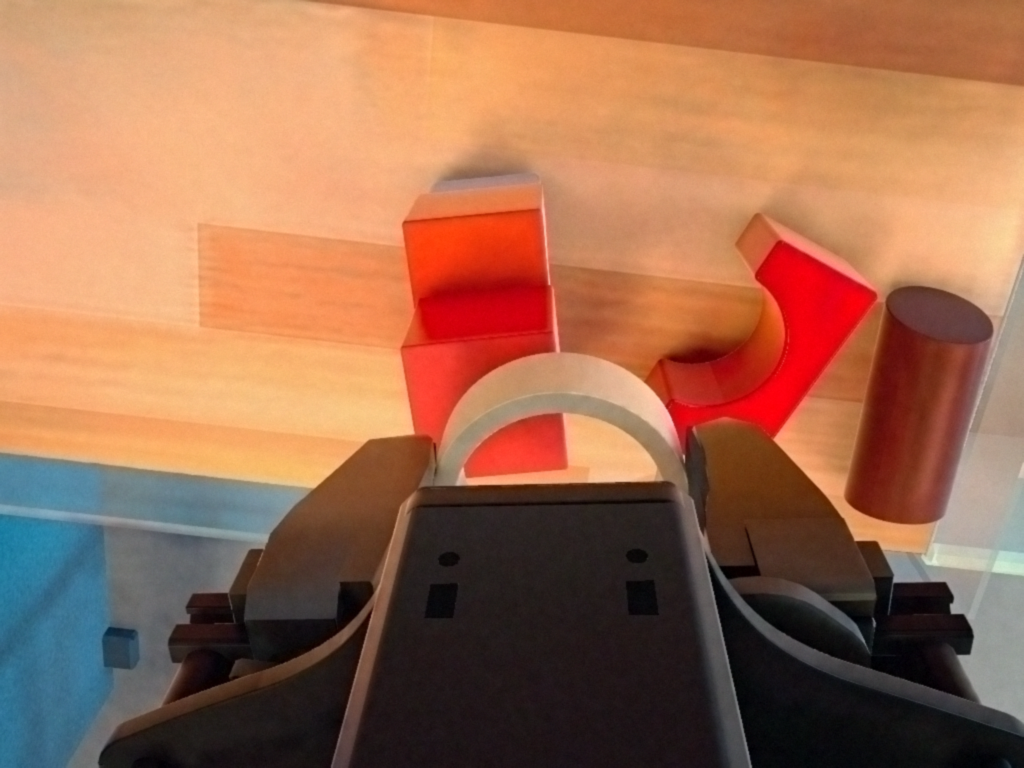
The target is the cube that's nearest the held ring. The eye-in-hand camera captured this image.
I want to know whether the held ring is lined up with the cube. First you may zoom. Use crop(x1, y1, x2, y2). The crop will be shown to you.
crop(300, 198, 870, 768)
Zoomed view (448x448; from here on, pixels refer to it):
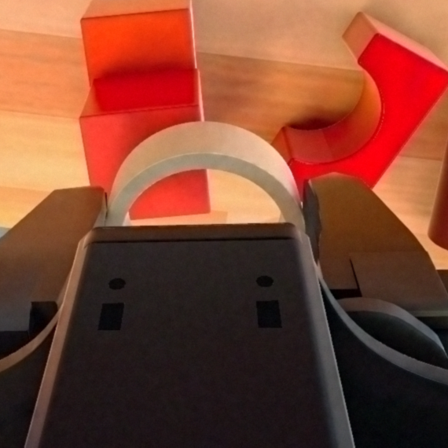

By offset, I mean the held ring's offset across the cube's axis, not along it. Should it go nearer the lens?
No

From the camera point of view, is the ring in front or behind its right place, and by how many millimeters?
In front, 1 mm

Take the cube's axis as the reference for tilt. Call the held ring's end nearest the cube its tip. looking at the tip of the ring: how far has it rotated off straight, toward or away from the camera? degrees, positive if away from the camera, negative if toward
-2.1°

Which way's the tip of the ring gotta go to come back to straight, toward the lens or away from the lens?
Away

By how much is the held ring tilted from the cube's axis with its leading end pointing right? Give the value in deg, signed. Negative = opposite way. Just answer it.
0.4
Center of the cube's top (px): (145, 167)
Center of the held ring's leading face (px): (204, 206)
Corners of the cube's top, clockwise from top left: (76, 117), (200, 105), (211, 215), (95, 225)
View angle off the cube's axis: 25.3 degrees
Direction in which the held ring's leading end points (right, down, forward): [0.04, -0.43, 0.90]
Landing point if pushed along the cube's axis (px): (203, 166)
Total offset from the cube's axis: 14 mm
